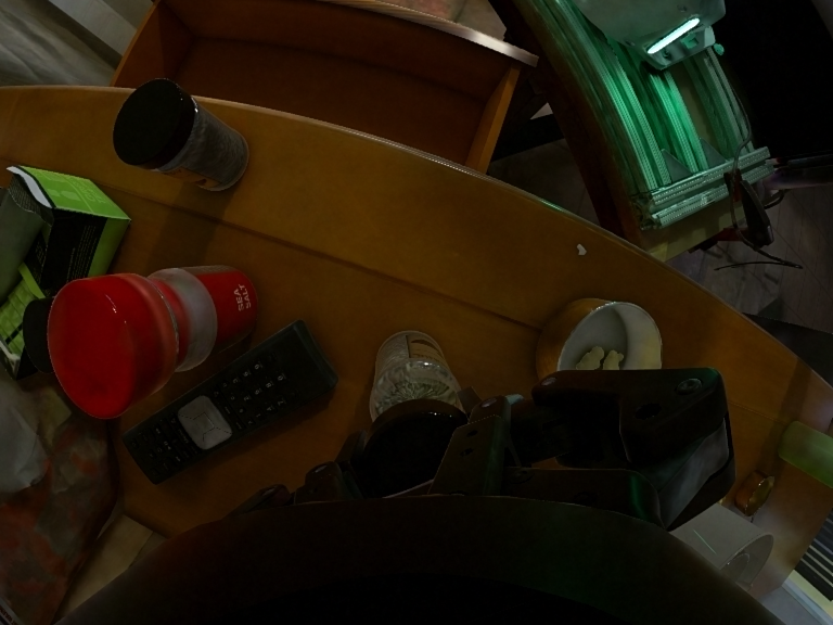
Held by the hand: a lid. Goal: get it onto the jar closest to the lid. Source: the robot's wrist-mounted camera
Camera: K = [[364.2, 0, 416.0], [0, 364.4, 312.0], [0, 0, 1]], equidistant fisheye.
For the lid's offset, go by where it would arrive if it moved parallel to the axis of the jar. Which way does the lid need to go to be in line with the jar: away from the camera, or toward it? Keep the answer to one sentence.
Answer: It needs to go toward the camera.

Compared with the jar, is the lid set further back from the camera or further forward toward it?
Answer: Further back

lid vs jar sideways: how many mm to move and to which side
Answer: 0.8 mm, right

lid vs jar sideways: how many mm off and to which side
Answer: 0.8 mm, left
